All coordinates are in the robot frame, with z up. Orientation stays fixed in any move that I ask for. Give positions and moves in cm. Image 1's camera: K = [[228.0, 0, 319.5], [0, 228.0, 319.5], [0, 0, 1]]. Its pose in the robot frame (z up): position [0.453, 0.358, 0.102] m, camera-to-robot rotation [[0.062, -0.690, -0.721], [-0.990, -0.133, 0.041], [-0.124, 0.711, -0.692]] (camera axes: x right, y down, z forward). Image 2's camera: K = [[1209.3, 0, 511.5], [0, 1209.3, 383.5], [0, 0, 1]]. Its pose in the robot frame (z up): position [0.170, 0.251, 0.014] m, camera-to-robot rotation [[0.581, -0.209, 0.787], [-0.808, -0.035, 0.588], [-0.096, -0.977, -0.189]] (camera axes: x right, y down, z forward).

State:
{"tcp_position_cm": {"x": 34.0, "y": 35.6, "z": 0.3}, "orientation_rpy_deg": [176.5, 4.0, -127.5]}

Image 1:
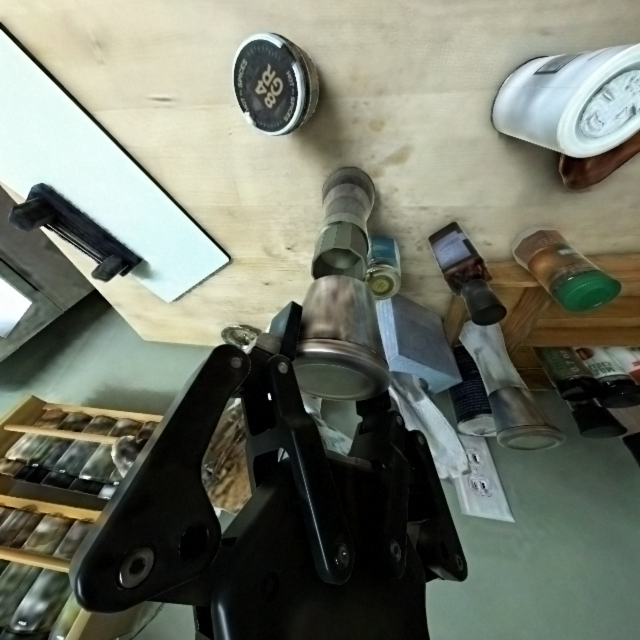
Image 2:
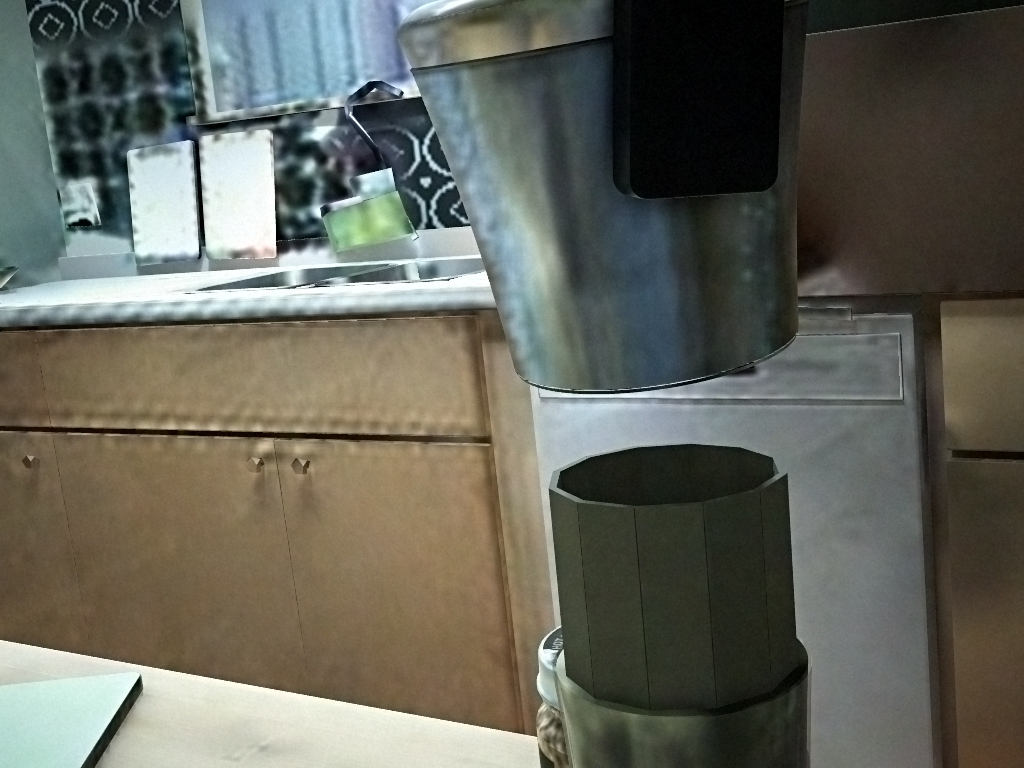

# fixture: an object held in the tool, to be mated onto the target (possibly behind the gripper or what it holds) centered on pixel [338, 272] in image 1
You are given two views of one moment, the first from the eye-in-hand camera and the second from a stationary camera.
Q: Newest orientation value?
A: [176.5, 4.0, -127.5]
